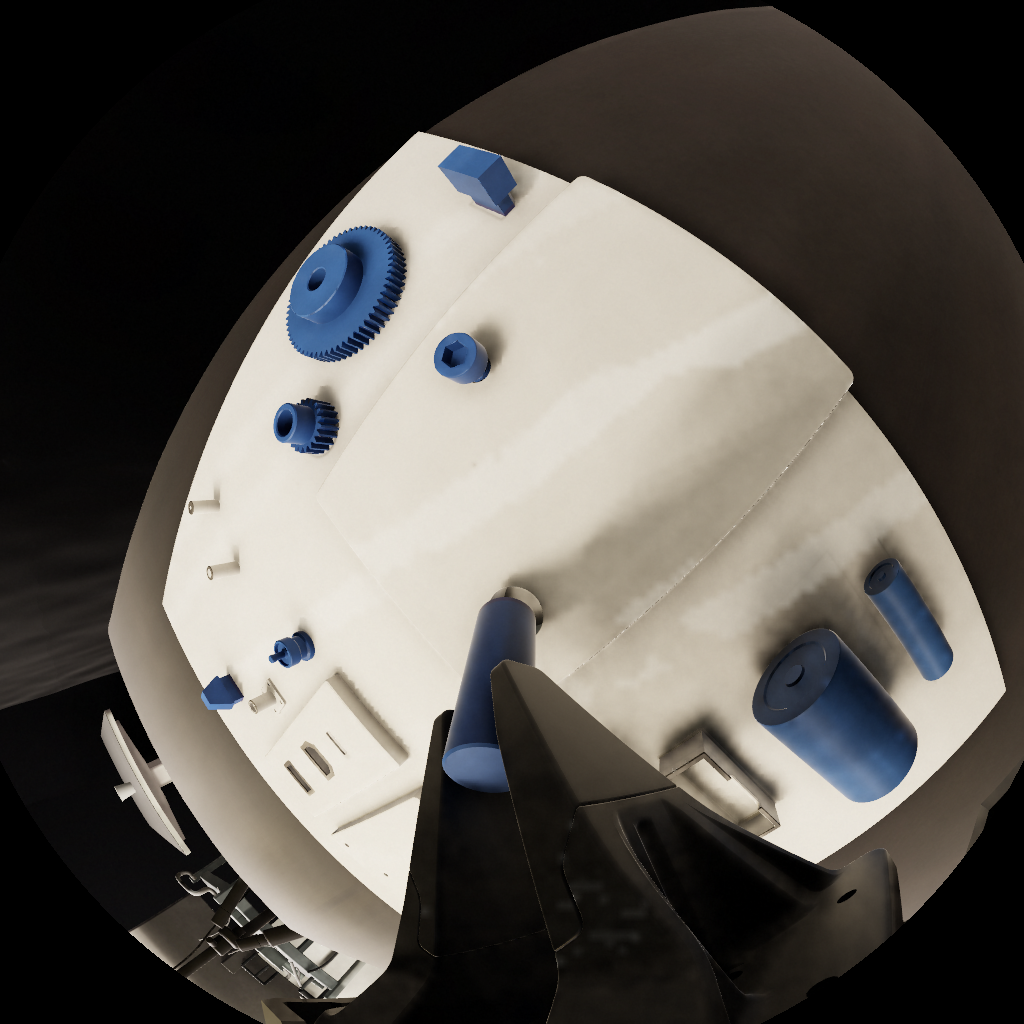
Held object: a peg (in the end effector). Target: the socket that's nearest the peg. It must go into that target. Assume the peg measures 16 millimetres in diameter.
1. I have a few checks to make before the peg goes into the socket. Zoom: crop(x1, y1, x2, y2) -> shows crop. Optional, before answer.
crop(340, 540, 660, 860)
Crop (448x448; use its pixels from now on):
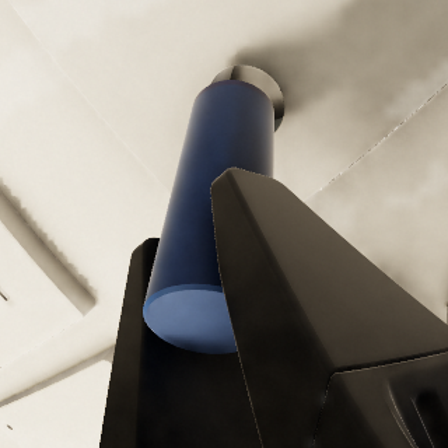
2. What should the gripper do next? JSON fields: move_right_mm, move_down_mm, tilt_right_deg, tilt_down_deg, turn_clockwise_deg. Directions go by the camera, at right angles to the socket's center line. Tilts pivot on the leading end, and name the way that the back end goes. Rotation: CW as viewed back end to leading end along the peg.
{"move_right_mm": 0.0, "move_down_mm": 0.4, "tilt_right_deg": -15, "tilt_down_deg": -14, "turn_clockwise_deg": 0}
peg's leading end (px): (233, 113)
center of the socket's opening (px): (244, 104)
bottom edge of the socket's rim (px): (244, 142)
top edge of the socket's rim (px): (244, 65)
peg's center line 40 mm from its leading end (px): (212, 272)
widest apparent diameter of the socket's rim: 81 px
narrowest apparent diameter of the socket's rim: 72 px
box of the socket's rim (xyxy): [207, 65, 284, 142]
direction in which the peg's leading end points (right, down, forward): [0.06, -0.31, 0.95]
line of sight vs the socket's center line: 26.4 deg
